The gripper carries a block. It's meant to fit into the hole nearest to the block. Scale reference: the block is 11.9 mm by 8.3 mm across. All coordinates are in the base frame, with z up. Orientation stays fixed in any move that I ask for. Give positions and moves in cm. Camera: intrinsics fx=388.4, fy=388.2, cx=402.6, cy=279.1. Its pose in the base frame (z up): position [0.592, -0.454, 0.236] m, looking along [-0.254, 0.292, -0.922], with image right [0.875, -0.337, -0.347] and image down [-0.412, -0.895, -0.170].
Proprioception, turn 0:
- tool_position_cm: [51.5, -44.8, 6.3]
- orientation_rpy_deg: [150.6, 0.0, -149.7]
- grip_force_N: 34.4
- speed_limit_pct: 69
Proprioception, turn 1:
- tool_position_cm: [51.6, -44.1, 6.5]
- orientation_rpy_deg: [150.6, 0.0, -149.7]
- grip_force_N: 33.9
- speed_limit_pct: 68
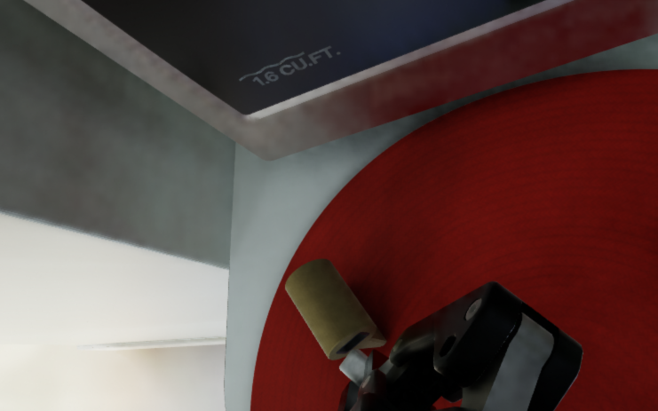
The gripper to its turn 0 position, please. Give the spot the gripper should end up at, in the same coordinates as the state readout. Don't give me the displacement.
[51.5, -44.8, 6.3]
